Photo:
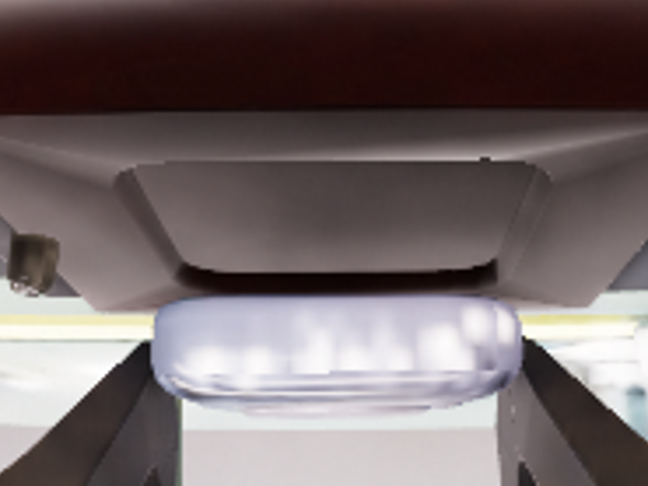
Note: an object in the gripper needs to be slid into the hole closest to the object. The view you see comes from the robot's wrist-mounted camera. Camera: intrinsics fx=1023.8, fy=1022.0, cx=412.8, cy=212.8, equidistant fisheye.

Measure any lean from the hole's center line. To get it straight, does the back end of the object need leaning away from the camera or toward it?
Toward the camera

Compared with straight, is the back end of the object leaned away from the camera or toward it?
Away from the camera

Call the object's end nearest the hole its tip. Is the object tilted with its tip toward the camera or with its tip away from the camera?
It's tilted 6.4° with its tip toward the camera.

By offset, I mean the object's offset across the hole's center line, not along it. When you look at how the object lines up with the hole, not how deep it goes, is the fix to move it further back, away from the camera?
Yes
